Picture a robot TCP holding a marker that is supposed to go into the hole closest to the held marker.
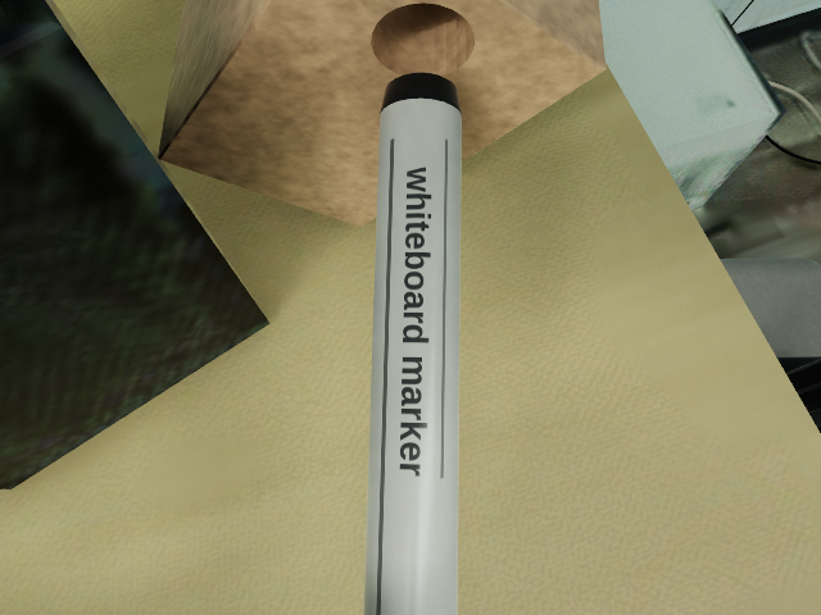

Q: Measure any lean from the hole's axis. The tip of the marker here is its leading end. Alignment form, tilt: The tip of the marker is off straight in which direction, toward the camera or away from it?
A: The tip is off straight by 9° toward the camera.

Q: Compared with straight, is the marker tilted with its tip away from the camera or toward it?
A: It's tilted with its tip toward the camera.

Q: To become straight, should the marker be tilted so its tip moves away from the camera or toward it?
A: It should be tilted so its tip moves away from the camera.

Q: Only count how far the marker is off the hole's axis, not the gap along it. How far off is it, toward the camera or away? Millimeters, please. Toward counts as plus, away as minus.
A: -2 mm

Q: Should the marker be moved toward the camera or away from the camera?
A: toward the camera

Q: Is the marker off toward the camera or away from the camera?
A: away from the camera
